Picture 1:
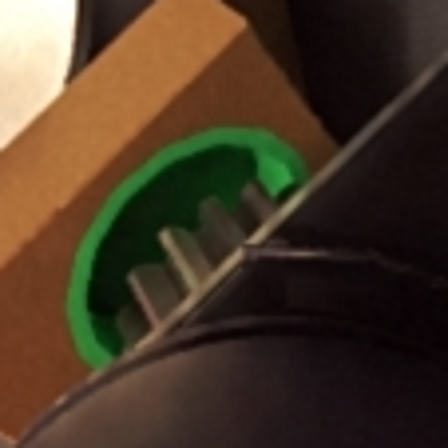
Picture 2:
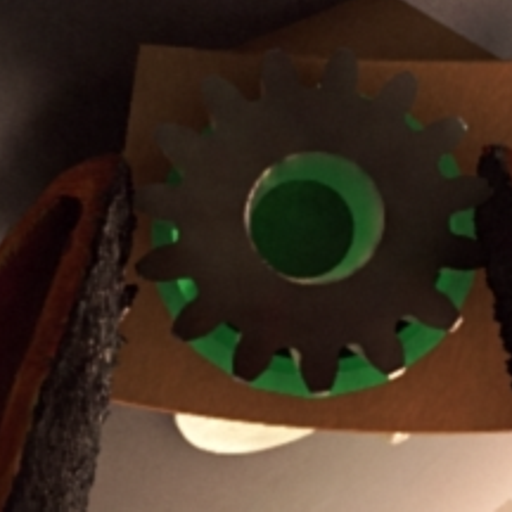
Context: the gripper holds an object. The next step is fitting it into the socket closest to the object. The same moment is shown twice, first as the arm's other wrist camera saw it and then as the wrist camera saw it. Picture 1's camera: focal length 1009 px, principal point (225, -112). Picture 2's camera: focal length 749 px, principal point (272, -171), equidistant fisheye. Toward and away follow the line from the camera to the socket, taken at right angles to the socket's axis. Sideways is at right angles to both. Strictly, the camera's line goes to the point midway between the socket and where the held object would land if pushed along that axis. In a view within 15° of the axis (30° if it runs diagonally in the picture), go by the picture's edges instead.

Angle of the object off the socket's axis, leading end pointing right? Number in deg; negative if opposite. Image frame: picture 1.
7

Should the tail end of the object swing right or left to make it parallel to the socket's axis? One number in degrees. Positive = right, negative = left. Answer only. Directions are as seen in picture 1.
7

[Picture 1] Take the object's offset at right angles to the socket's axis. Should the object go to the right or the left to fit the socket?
It should go to the left.

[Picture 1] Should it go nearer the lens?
Yes

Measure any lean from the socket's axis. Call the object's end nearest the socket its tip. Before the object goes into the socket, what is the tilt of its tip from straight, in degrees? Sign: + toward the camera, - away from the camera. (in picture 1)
+3°

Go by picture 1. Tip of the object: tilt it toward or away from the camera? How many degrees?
Away, 3°

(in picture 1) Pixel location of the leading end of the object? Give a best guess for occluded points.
(231, 282)

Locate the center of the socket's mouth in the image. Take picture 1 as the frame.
(200, 259)

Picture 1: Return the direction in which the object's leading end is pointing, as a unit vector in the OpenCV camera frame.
[-0.44, -0.38, 0.81]

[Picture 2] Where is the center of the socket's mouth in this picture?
(312, 242)

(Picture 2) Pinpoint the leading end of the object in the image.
(302, 229)

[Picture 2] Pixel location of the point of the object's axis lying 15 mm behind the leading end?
(309, 222)

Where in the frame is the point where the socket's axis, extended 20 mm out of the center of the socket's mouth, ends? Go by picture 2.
(302, 242)

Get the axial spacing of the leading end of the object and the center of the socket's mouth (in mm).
7.0

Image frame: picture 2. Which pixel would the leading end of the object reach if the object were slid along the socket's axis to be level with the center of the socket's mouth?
(305, 230)

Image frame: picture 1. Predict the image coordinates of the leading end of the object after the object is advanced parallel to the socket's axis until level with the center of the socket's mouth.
(210, 259)

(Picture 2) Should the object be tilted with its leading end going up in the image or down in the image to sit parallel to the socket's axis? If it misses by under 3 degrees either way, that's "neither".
neither

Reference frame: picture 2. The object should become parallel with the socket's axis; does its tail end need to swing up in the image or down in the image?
Down

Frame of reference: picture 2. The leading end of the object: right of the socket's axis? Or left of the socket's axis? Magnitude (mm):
1.1 mm left

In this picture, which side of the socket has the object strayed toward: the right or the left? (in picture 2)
It has strayed toward the left.
